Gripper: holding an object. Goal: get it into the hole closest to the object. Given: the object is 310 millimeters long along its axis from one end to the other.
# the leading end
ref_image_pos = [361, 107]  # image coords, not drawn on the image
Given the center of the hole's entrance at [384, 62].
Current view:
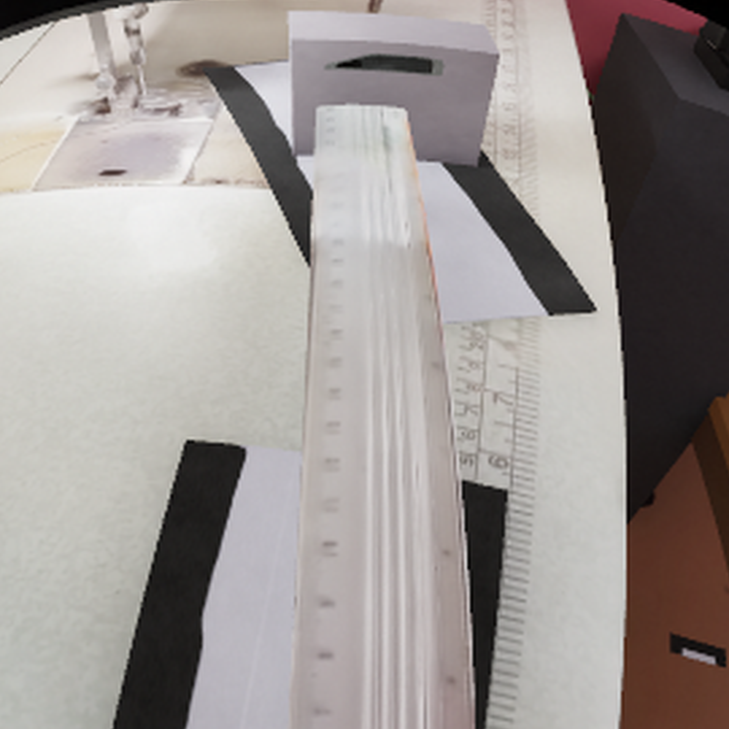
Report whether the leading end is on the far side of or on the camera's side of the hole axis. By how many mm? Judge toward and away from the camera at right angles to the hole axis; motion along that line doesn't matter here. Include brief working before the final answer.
Leading end at [361, 107], hole at [384, 62]
Gap along the axis ≈ 31.0 mm
Pushed straight in, it lands at [354, 72]
Its miss has a component of 6.7 px away from the camera
Scale that way ≈ 2.15 px/mm
Offset = 6.7 / 2.15 = 3.1 mm
So: far side, 3.1 mm

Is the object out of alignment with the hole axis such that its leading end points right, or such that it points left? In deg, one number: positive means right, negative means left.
+1

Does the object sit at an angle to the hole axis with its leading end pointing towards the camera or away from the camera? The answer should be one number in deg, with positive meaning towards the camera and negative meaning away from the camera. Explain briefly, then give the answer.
If it were straight, the object would be seen about 29° from end-on
It's seen about 22° from end-on
Its back end leans 29 - 22 = 7° towards the camera, so its leading end points away from the camera
So: -7

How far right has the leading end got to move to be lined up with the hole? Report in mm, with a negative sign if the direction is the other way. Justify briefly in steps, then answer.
Leading end at [361, 107], hole at [384, 62]
Gap along the axis ≈ 31.0 mm
Pushed straight in, it lands at [354, 72]
Its miss has a component of 31.7 px left
Scale that way ≈ 2.84 px/mm
Offset = 31.7 / 2.84 = 11.2 mm
So: +11.2

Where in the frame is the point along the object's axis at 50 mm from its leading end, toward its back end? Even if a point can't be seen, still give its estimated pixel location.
[365, 164]

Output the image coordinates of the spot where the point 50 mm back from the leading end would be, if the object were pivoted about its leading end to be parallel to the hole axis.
[372, 178]
